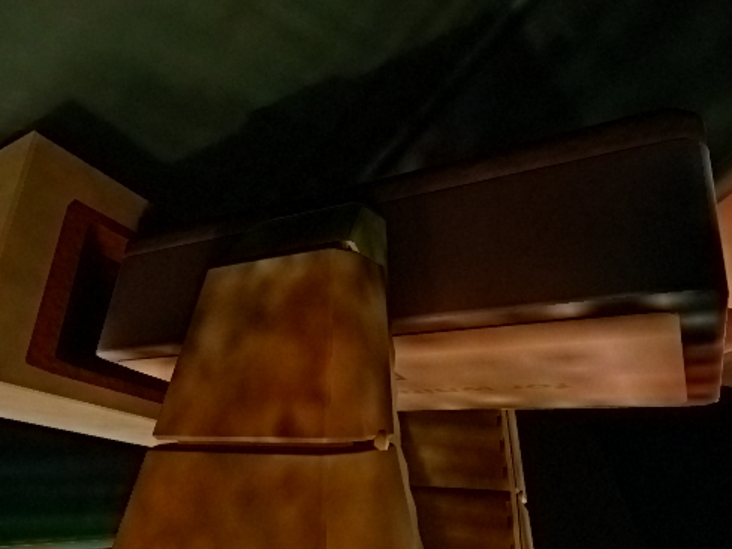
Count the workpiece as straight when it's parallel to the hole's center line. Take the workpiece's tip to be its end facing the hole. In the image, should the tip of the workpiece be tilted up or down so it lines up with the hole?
down
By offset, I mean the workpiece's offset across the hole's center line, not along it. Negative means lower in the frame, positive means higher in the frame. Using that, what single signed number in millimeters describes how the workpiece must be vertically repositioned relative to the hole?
+2.0 mm
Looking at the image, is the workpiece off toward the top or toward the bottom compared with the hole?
It's off toward the bottom of the image.
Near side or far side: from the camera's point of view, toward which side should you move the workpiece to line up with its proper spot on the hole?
Near side
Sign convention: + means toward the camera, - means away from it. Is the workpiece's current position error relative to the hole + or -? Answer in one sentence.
The error is -.
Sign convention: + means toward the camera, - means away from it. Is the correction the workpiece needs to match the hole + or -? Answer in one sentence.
The correction is +.
